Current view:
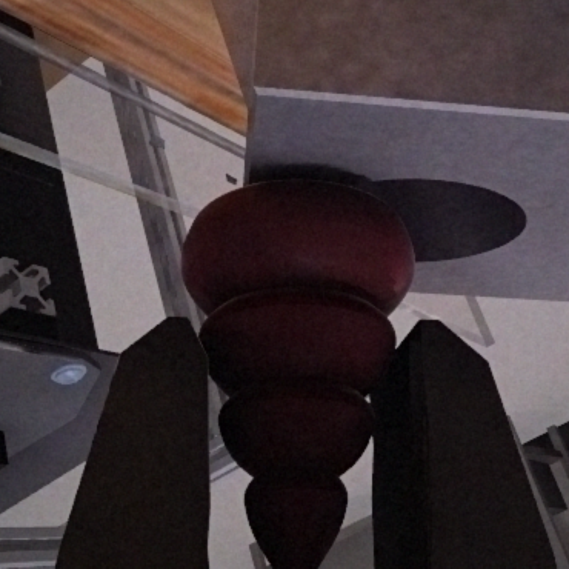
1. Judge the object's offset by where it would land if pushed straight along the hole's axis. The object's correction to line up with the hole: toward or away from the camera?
Away

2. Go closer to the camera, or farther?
Farther.

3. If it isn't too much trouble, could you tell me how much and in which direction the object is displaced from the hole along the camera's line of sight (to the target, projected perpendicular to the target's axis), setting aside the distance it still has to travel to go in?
7.4 mm toward the camera

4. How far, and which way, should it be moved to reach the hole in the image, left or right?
17.3 mm right

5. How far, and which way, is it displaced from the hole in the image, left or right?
17.3 mm left

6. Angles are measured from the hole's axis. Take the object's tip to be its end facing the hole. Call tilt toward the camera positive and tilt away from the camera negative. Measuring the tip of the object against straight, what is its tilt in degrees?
-8°

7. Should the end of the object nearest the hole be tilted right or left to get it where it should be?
right
